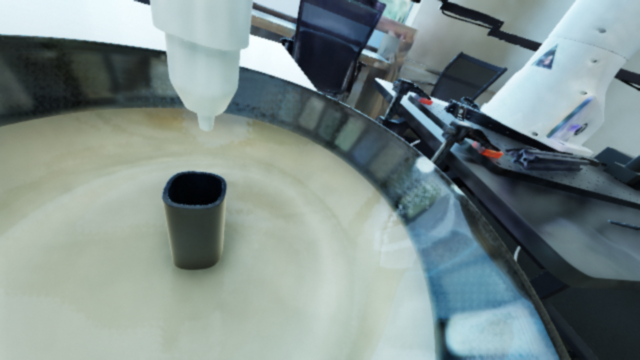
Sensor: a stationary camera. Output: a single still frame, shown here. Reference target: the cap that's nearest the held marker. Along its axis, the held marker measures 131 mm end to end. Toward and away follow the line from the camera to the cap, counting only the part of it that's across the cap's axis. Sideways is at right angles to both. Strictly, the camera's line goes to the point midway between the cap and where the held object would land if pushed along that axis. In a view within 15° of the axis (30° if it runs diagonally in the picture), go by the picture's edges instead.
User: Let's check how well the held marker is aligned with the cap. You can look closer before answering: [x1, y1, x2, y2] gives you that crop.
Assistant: [70, 0, 330, 260]
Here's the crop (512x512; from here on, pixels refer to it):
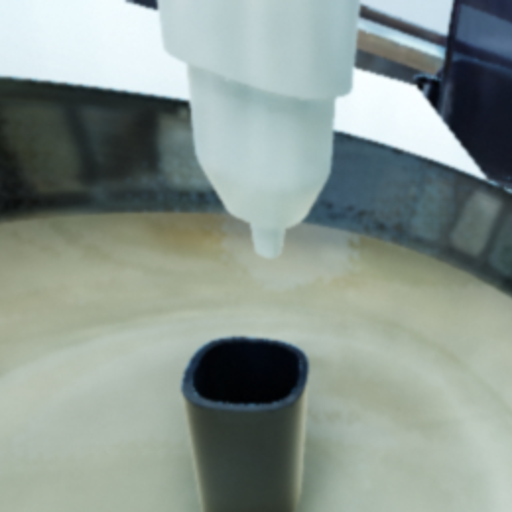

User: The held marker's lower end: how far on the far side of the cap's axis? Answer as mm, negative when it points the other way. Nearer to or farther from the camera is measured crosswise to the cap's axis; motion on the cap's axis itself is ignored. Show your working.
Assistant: Leading end at [268, 255], cap at [249, 371]
Gap along the axis ≈ 18.2 mm
Pushed straight in, it lands at [268, 346]
Its miss has a component of 24.6 px further from the camera
Scale that way ≈ 3.87 px/mm
Offset = 24.6 / 3.87 = 6.4 mm
Answer: 6.4

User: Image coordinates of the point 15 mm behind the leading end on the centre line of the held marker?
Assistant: [267, 156]

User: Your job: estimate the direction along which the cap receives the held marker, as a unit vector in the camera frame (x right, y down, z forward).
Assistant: [-0.30, 0.75, 0.59]

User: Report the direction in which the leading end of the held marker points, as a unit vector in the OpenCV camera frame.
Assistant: [-0.29, 0.75, 0.60]
